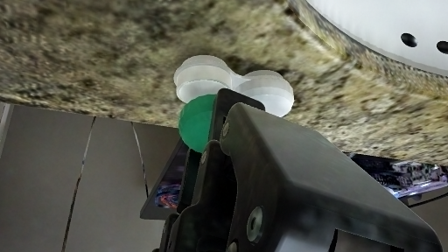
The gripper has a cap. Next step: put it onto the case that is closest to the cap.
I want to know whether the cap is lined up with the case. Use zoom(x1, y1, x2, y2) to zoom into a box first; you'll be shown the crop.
zoom(150, 40, 270, 160)
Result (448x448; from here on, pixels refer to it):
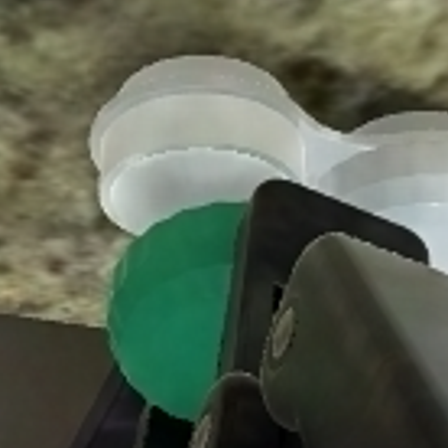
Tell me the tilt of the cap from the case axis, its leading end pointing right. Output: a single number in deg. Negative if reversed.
-1
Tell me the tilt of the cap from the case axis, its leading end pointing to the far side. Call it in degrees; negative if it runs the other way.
+19
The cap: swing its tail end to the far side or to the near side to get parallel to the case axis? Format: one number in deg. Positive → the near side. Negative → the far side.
-19
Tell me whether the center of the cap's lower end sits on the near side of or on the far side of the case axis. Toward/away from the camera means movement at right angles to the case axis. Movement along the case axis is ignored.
Near side
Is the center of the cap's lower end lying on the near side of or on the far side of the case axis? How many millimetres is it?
3.2 mm to the near side
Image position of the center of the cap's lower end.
(238, 297)
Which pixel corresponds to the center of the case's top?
(202, 200)
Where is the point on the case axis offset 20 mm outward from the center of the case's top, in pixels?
(202, 340)
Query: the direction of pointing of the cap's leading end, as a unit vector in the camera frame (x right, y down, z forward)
[-0.04, -0.72, 0.70]
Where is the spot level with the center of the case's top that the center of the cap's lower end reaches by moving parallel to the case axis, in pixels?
(237, 187)
